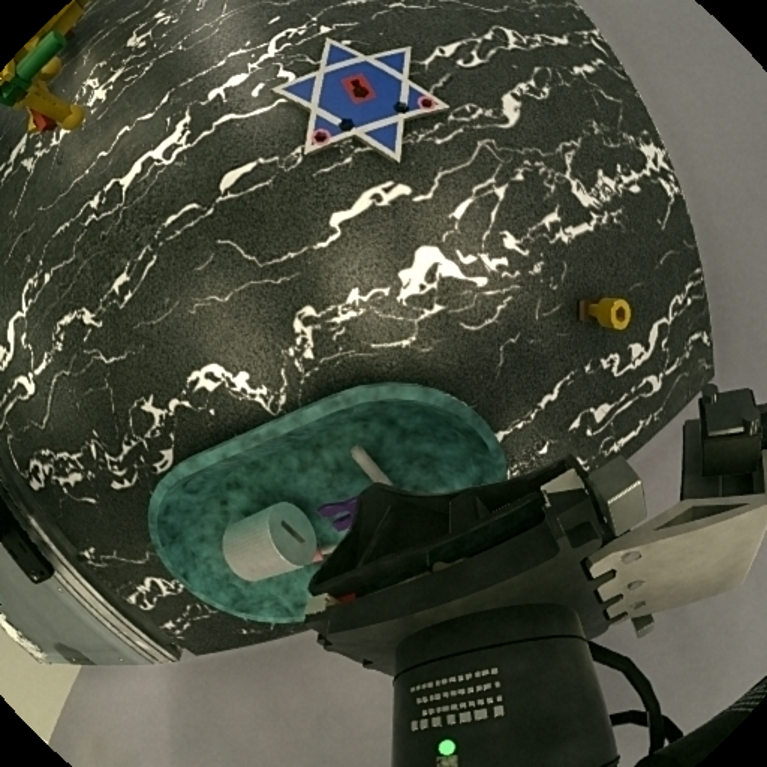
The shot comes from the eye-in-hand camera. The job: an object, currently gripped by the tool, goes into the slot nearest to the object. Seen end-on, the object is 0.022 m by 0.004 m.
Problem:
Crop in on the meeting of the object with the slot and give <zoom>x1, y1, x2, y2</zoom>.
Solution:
<zoom>250, 460, 400, 610</zoom>
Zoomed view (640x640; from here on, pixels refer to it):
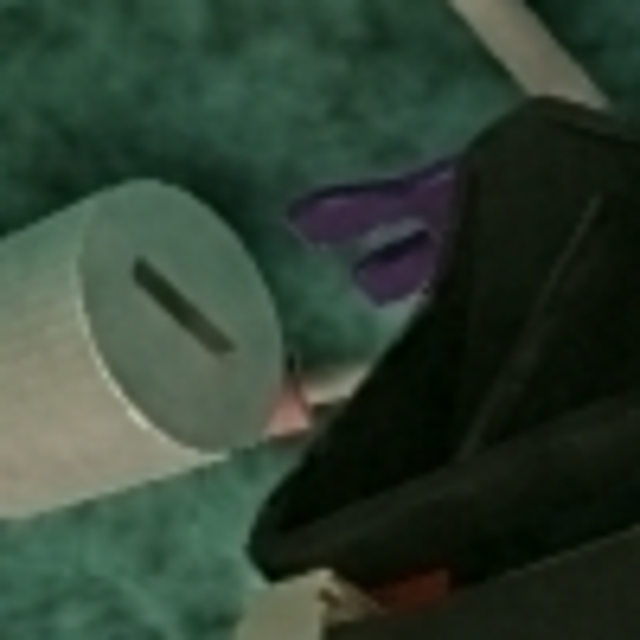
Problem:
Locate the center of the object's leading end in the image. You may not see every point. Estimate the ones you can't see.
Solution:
(331, 258)
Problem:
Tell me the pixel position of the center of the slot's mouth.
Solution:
(187, 315)
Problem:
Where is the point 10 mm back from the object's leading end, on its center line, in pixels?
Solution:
(389, 234)
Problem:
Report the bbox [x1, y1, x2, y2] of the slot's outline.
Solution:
[128, 252, 242, 375]
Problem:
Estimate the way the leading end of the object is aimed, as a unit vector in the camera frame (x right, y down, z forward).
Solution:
[-0.85, 0.49, 0.21]
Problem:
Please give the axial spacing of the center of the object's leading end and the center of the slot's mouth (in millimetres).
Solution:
23 mm
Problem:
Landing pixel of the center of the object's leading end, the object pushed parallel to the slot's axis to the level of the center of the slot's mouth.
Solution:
(214, 307)
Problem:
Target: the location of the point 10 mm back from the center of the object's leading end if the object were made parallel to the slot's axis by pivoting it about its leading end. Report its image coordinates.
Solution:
(387, 235)
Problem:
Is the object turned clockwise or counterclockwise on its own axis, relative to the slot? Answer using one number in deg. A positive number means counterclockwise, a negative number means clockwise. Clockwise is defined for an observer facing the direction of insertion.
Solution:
+3
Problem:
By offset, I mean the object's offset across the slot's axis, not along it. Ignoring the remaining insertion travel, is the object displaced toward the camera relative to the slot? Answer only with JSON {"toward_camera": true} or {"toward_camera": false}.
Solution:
{"toward_camera": false}
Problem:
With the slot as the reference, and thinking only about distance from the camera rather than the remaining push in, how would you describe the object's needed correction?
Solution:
Closer to the camera
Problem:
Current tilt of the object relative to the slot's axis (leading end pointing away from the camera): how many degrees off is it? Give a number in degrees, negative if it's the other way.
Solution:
-2
